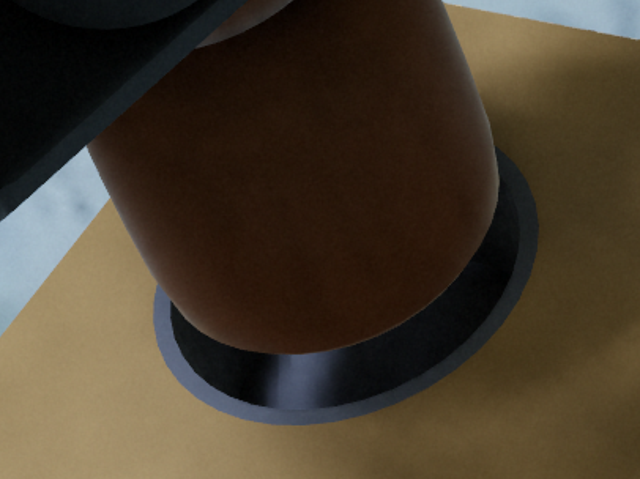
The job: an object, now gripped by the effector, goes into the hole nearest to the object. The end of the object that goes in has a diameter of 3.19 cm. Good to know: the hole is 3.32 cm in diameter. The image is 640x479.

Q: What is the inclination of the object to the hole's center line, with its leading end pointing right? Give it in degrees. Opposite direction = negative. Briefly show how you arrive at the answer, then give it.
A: Leading end at x=333, y=230
20 mm back along its center line: x=259, y=66
If it were straight, that would be at x=260, y=66
The difference has a component of 1.1 px left
At about 12.33 px/mm, that's 1.1 / 12.33 = 0.1 mm
Its back end leans asin(0.1 / 20) = 0° that way
Final answer: 0
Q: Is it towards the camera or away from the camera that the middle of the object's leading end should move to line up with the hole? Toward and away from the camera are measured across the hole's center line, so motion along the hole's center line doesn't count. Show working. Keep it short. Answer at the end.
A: Leading end at x=333, y=230, hole at x=340, y=264
Gap along the axis ≈ 5.7 mm
Pushed straight in, it lands at x=352, y=272
Its miss has a component of 12.7 px towards the camera
Scale that way ≈ 7.69 px/mm
Offset = 12.7 / 7.69 = 1.7 mm
Final answer: away
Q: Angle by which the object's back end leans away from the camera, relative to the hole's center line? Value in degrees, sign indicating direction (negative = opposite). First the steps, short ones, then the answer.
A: Leading end at x=333, y=230
20 mm back along its center line: x=259, y=66
If it were straight, that would be at x=260, y=66
The difference has a component of 0.6 px away from the camera
At about 7.72 px/mm, that's 0.6 / 7.72 = 0.1 mm
Its back end leans asin(0.1 / 20) = 0° that way
Final answer: 0
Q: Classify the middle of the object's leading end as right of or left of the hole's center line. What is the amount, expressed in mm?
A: right, 0.7 mm
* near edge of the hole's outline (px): x=396, y=387
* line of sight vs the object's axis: 47°
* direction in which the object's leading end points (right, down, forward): [0.34, 0.58, 0.74]
